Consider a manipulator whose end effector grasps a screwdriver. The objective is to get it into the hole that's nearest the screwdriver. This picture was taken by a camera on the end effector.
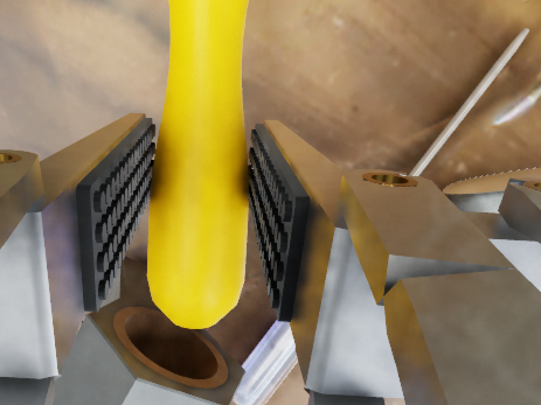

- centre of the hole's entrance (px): (172, 344)
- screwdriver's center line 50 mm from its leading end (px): (199, 148)
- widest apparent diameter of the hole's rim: 105 px
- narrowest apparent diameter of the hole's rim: 46 px
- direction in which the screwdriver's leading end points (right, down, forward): [-0.03, 0.93, 0.36]
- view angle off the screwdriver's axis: 65°
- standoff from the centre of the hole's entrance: 10.6 mm
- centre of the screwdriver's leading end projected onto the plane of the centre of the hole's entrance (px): (178, 346)
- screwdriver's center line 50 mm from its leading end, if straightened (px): (281, 171)
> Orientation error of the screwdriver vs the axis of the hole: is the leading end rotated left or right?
right
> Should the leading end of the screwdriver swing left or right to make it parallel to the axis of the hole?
left
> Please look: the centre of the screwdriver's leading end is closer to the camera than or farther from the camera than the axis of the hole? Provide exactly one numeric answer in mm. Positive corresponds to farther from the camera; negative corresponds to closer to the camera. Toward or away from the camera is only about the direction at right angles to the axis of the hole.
+0.8
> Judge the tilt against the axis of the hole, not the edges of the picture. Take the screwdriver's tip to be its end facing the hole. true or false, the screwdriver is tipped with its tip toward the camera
false
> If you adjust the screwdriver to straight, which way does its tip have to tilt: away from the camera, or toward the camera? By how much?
Toward the camera, 6 degrees
